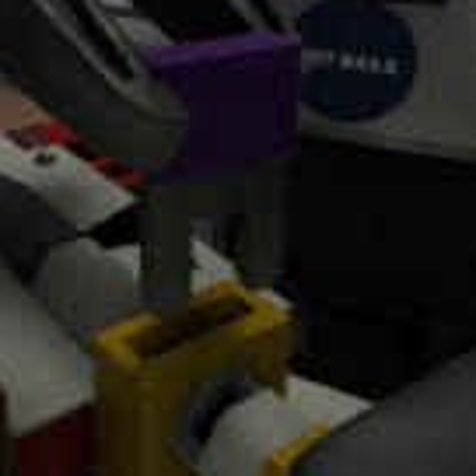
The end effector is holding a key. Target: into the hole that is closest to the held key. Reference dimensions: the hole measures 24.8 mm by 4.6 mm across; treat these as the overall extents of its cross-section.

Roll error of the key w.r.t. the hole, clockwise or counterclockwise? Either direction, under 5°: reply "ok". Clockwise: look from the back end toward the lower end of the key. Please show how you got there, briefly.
Across its lower end, its midline runs from (149, 320) to (270, 283)
Matched to the hole, that would run from (155, 325) to (264, 278)
So it's rolled about 8° clockwise
So: Clockwise

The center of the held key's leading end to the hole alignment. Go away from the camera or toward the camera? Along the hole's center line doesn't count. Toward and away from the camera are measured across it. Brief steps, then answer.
Lower end at (212, 301), hole at (191, 324)
Gap along the axis ≈ 9.4 mm
Pushed straight in, it lands at (211, 350)
Its miss has a component of 25.0 px toward the camera
Scale that way ≈ 3.8 px/mm
Offset = 25.0 / 3.8 = 6.6 mm
So: Away

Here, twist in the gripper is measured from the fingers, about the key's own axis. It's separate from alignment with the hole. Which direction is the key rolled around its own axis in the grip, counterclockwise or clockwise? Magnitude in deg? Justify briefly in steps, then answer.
Across its lower end, its midline runs from (149, 320) to (270, 283)
Square in the fingers, that would run from (161, 330) to (258, 274)
So it's rolled about 15° clockwise
So: Clockwise, 15°

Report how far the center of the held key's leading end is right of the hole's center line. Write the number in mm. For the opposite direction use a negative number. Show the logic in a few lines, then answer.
Lower end at (212, 301), hole at (191, 324)
Gap along the axis ≈ 9.4 mm
Pushed straight in, it lands at (211, 350)
Its miss has a component of 20.0 px right
Scale that way ≈ 5.99 px/mm
Offset = 20.0 / 5.99 = 3.3 mm
So: +3.3

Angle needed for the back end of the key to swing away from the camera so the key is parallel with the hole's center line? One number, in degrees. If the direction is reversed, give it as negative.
+1

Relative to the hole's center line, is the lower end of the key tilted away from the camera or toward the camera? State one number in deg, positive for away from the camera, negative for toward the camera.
+1
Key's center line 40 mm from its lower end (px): (216, 63)
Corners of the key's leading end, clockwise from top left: (146, 315), (265, 278), (275, 287), (153, 325)
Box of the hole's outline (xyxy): [121, 292, 257, 361]
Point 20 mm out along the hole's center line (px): (193, 220)
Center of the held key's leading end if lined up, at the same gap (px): (192, 276)
